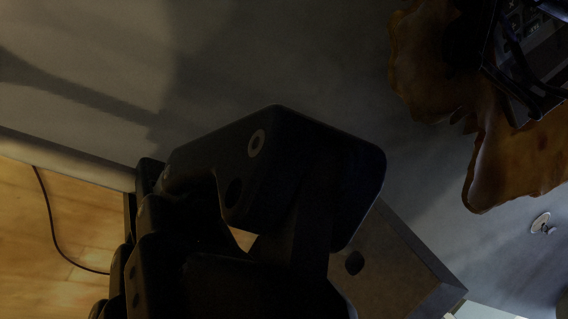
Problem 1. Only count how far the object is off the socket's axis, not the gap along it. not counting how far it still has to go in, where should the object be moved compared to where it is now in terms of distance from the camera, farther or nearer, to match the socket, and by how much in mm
nearer, 3 mm
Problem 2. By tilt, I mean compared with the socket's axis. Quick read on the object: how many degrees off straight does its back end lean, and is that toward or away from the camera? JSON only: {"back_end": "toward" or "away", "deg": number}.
{"back_end": "away", "deg": 5}
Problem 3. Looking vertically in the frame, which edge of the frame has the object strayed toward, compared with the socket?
The top edge
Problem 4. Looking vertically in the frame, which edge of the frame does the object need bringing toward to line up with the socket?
The bottom edge
